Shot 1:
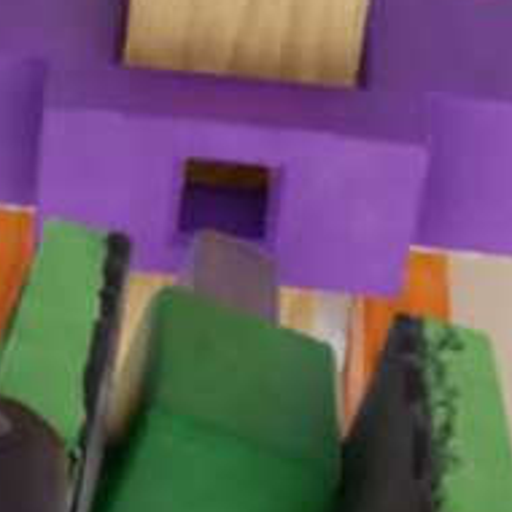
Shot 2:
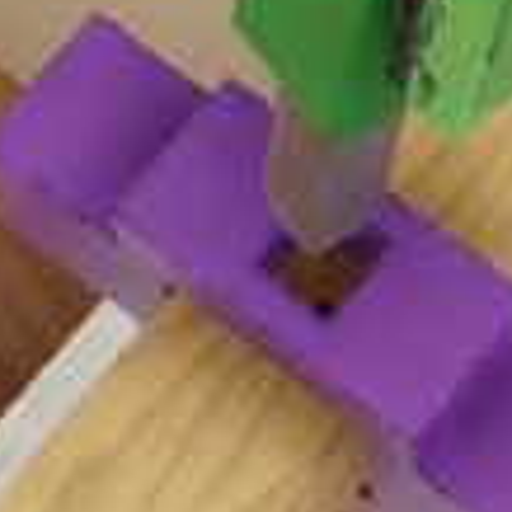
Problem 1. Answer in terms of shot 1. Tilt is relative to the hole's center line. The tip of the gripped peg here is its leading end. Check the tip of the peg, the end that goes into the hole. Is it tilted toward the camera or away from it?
Away from it
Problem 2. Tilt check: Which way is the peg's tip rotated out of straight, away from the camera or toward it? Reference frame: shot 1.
The tip is rotated 14° away from the camera.
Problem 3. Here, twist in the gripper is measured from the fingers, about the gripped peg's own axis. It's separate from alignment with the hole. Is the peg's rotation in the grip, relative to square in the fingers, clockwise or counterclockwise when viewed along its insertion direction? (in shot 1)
Clockwise
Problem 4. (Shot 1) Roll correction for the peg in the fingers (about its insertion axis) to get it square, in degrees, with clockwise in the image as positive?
-6°
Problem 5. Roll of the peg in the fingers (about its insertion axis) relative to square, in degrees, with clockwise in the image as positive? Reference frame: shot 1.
6°
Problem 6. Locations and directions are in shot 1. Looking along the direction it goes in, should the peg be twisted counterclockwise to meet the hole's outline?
Yes.
